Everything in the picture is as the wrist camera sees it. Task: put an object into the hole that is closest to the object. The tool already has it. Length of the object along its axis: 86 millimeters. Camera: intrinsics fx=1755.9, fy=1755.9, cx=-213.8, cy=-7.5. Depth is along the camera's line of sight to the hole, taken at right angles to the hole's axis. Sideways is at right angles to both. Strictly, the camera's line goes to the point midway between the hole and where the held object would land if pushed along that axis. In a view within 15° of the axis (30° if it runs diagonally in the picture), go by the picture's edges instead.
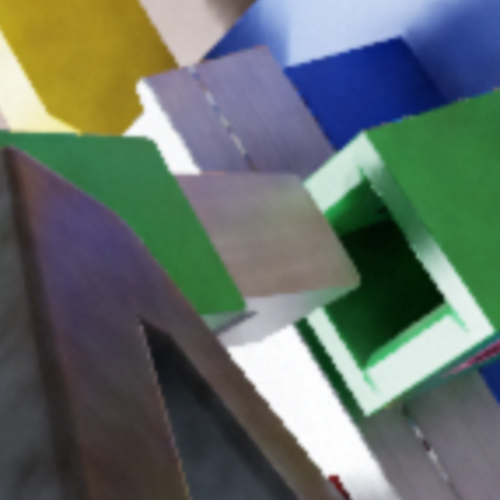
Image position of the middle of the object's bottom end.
(295, 256)
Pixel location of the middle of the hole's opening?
(364, 276)
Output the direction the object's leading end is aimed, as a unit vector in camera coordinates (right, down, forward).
[0.60, 0.09, 0.80]
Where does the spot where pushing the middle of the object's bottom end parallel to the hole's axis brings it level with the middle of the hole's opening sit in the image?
(344, 239)
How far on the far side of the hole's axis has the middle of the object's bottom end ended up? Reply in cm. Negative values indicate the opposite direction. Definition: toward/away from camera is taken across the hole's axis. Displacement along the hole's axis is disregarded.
0.1
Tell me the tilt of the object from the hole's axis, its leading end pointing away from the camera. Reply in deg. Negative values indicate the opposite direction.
26
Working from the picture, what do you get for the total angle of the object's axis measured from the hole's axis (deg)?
26
